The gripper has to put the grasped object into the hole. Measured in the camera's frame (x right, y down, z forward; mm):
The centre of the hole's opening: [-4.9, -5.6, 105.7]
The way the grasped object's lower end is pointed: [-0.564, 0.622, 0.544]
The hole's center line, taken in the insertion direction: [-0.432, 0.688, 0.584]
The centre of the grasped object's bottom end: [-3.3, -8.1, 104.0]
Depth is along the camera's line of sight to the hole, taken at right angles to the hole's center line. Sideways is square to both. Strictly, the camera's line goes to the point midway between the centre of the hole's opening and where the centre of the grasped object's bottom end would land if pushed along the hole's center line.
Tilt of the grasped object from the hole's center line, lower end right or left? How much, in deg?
9° left

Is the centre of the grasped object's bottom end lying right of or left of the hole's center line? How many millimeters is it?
0.1 mm right

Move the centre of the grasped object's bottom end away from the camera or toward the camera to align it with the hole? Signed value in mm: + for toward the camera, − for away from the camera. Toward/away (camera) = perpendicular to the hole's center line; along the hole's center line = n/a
0.4
